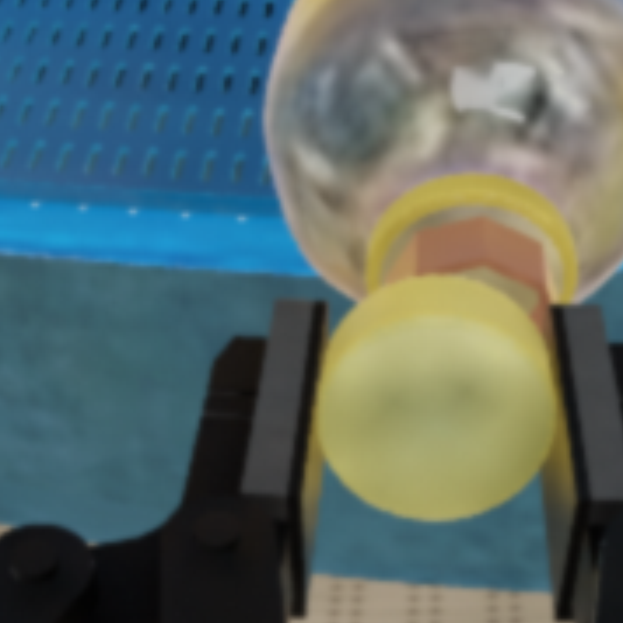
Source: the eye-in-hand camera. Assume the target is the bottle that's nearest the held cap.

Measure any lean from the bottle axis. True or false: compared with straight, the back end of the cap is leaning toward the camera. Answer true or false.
true

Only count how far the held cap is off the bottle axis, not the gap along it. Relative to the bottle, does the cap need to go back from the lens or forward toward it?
Forward toward the lens, 2 mm.

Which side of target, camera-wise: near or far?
Far.

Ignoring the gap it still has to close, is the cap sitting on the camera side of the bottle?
No

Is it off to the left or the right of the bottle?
left

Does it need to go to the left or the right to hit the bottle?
right
